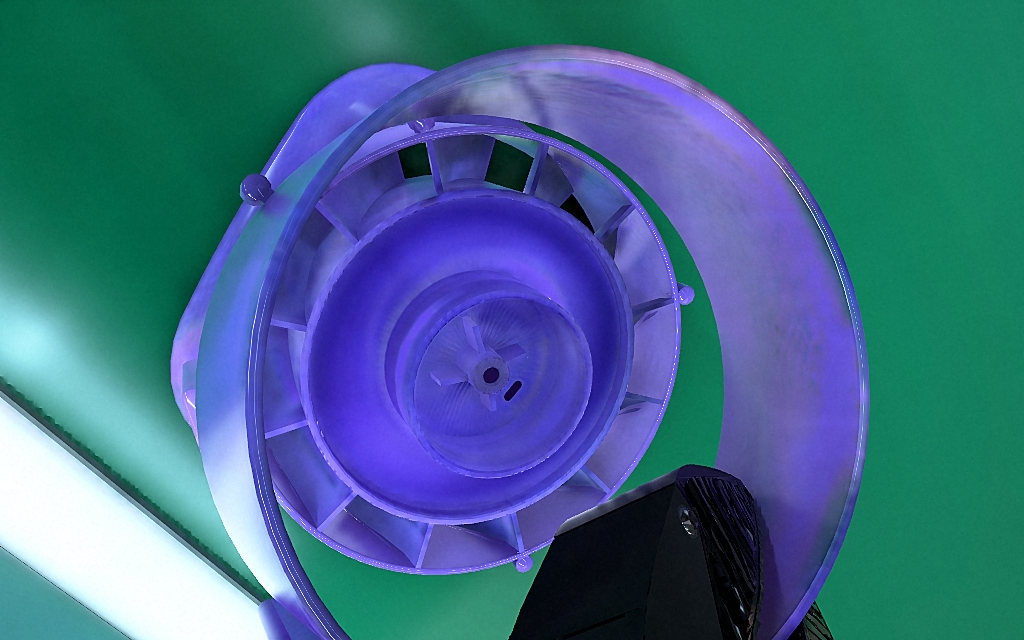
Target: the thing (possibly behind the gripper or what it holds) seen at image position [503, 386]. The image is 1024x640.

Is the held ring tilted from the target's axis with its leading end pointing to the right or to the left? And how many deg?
left, 4°
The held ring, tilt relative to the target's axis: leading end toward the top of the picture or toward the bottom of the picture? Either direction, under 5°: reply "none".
down
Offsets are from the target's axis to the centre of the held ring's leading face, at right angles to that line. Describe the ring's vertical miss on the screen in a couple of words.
Too far up
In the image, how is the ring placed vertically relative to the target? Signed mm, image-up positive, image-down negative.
+8.2 mm
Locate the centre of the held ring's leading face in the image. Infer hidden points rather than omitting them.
(499, 385)
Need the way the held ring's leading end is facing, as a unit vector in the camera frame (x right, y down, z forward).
[-0.40, 0.06, 0.91]
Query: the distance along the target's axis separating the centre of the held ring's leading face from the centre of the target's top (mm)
19.9 mm
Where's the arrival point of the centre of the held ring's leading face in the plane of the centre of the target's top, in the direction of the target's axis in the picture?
(471, 359)
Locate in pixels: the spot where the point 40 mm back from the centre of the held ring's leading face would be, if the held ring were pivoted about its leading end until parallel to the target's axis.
(575, 458)
